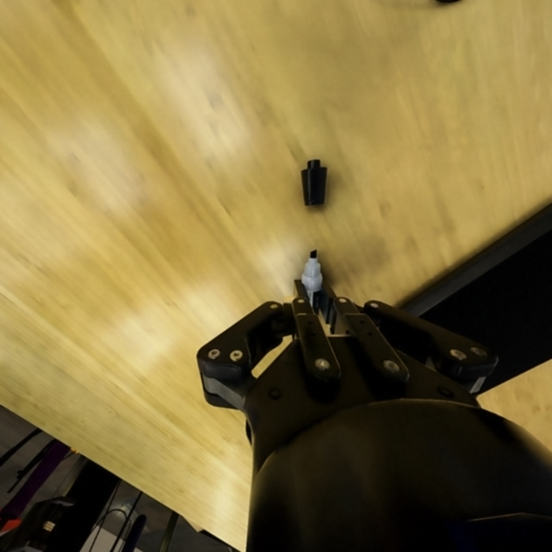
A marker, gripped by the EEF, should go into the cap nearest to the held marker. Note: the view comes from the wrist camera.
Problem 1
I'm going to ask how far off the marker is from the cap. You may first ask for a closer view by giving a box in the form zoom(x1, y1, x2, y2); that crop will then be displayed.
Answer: zoom(260, 170, 380, 290)
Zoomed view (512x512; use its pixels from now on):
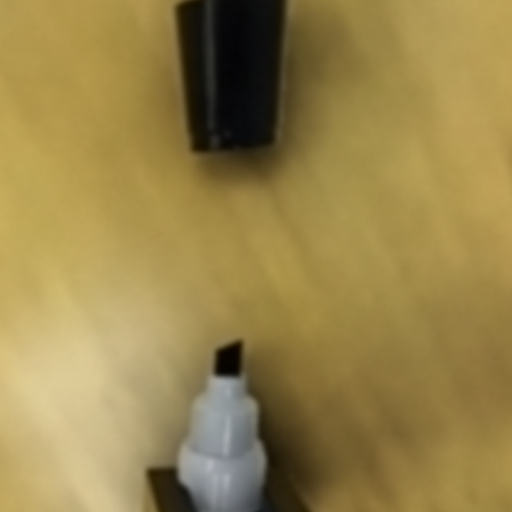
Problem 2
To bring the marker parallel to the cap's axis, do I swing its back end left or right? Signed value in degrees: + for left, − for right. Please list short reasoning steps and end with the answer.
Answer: Leading end at (234, 339)
30 mm back along its center line: (224, 487)
If it were straight, that would be at (238, 488)
The difference has a component of 13.5 px left
At about 5.18 px/mm, that's 13.5 / 5.18 = 2.6 mm
Its back end leans asin(2.6 / 30) = 5° that way, so its leading end points right
So: -5
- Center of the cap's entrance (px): (233, 149)
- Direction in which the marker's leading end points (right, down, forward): [-0.01, -0.92, -0.39]
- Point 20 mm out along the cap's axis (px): (236, 267)
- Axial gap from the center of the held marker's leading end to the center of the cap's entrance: 32.6 mm
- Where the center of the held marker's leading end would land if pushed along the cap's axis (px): (230, 150)
